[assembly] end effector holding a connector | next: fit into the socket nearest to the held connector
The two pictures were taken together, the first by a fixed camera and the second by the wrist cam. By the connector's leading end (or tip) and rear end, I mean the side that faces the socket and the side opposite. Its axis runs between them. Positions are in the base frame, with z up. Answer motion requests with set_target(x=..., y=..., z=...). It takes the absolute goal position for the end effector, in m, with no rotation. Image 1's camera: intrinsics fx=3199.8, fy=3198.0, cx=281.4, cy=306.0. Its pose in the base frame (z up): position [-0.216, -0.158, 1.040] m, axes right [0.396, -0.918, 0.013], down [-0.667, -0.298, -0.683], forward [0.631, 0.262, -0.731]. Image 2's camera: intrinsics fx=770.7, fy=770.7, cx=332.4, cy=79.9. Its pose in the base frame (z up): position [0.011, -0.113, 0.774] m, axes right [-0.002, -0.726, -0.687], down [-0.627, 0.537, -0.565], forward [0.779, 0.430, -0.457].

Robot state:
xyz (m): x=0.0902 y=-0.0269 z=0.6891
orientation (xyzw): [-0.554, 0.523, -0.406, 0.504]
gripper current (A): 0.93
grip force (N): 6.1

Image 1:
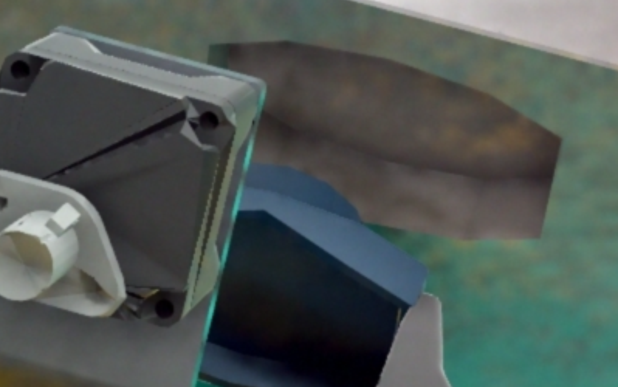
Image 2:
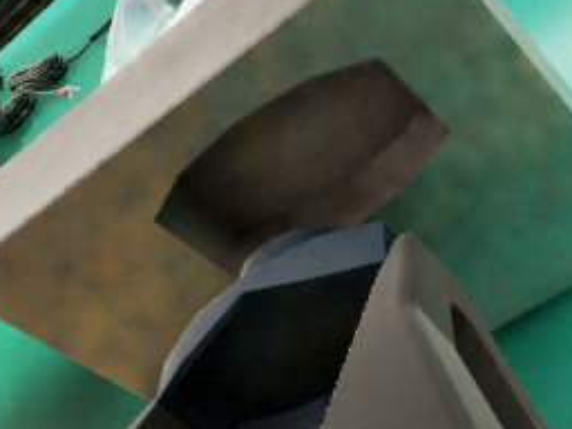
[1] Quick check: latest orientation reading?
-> [-0.554, 0.523, -0.406, 0.504]

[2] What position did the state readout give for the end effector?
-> x=0.0902 y=-0.0269 z=0.6891

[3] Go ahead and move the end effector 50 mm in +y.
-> set_target(x=0.0902, y=0.0231, z=0.6891)
